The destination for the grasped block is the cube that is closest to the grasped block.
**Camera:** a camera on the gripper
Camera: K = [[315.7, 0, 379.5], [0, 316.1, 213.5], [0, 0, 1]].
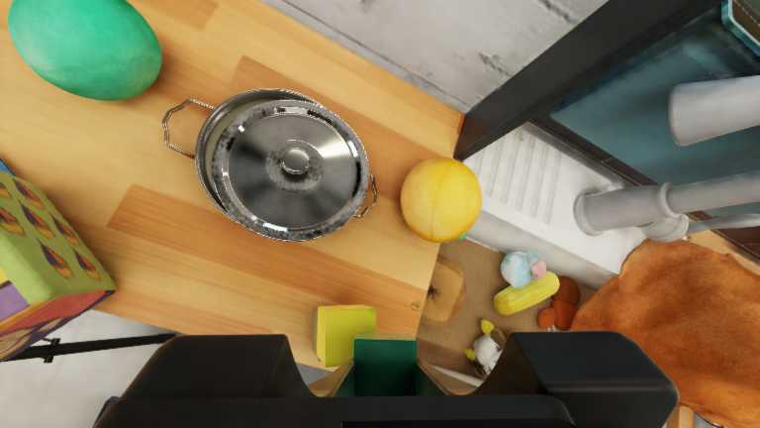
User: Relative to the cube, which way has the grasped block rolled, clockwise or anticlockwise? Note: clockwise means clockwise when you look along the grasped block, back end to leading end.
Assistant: Clockwise

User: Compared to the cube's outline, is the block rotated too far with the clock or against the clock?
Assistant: with

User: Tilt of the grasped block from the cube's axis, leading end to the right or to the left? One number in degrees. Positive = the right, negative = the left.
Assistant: +20

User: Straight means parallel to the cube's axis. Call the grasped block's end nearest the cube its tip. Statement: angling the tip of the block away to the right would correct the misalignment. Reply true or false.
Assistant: false

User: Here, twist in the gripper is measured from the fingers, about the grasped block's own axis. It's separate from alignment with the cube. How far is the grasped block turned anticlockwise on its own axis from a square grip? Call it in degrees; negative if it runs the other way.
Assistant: -2

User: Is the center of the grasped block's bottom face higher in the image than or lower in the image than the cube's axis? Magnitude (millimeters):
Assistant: 11.5 mm lower

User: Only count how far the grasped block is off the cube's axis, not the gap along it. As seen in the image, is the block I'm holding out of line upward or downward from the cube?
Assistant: downward

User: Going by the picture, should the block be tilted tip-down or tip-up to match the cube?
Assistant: tip-up

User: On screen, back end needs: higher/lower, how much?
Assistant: Lower, 3°
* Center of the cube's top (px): (352, 336)
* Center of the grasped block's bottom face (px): (384, 360)
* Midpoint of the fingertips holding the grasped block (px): (382, 365)
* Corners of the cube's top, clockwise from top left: (326, 310), (377, 308), (377, 362), (324, 368)
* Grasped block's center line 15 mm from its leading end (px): (384, 366)
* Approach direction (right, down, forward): [-0.34, 0.18, 0.92]
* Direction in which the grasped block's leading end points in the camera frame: [0.00, 0.24, 0.97]
